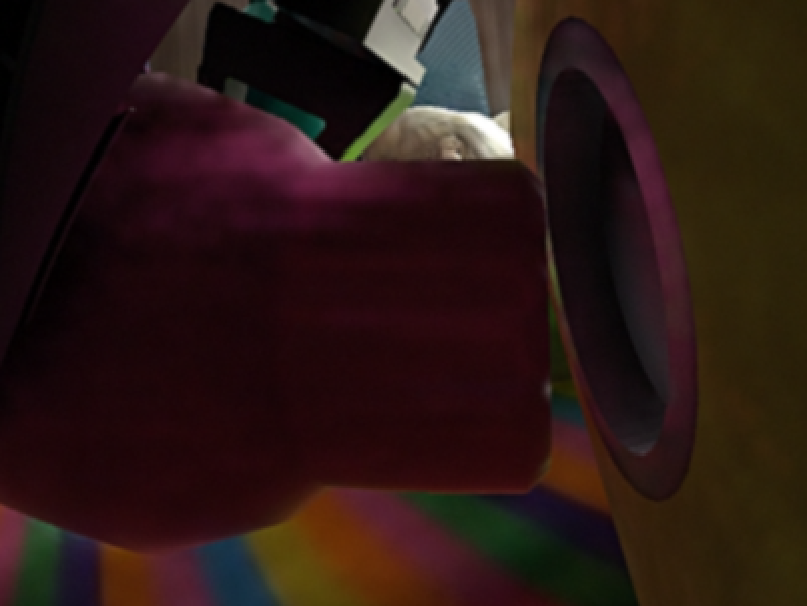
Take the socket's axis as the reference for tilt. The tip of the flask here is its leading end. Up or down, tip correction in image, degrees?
Up 10°
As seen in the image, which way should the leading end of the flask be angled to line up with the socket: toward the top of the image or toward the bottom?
top
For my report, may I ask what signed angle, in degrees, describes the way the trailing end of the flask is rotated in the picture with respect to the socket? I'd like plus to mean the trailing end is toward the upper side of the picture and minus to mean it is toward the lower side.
+10°
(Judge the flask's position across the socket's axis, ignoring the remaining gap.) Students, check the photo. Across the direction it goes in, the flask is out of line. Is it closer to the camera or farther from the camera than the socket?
Farther
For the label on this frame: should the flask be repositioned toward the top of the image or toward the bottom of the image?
Top
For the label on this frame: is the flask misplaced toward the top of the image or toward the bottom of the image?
Bottom
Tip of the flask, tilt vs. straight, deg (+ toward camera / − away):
7°
